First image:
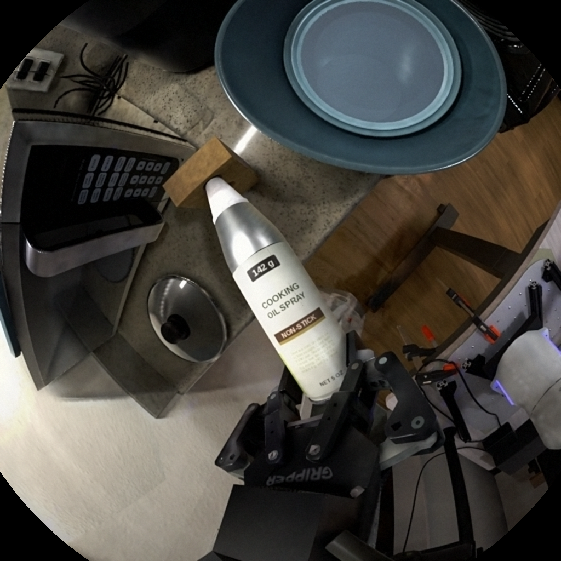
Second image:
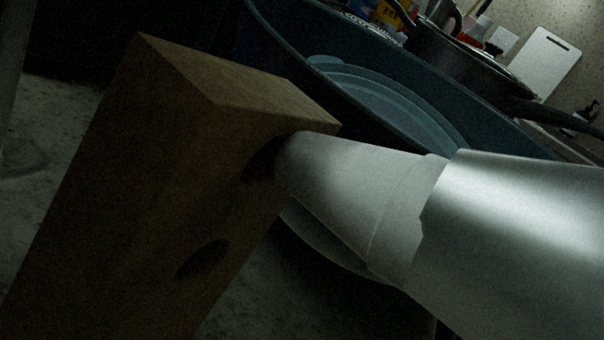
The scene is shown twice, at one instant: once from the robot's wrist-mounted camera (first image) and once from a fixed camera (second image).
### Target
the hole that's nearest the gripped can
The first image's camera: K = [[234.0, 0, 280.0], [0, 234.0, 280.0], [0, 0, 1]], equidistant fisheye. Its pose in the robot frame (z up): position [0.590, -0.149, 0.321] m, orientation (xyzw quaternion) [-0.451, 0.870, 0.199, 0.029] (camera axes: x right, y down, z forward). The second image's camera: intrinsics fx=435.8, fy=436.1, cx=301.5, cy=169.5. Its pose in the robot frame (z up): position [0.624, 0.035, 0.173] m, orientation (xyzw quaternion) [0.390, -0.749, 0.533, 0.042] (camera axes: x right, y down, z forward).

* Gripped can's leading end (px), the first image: (213, 182)
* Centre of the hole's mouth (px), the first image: (212, 182)
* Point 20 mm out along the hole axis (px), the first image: (223, 197)
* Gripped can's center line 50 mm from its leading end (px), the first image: (236, 221)
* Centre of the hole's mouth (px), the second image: (269, 163)
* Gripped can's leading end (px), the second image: (287, 155)
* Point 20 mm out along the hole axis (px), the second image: (315, 207)
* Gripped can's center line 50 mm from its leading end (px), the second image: (447, 230)
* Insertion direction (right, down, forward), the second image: [-0.69, -0.63, 0.35]
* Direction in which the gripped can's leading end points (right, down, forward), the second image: [-0.81, -0.39, 0.44]
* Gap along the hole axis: 2.7 mm
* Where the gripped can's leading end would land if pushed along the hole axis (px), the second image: (281, 150)
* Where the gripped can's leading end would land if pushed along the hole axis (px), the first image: (211, 180)
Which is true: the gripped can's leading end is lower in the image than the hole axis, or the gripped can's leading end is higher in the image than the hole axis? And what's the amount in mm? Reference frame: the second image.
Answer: Higher, 5.5 mm
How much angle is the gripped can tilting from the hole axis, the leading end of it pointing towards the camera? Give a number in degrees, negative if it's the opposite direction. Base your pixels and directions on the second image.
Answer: -7
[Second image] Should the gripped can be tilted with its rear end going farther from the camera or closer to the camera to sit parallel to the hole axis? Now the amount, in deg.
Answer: Farther, 7°
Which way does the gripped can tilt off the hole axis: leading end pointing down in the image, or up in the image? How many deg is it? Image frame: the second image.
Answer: Down, 15°
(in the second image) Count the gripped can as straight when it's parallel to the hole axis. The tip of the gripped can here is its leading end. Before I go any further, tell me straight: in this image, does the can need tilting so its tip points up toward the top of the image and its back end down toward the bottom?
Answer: Yes
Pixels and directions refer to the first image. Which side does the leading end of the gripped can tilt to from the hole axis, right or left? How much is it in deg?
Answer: Right, 4°
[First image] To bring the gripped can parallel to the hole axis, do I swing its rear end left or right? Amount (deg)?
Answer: Right, 4°
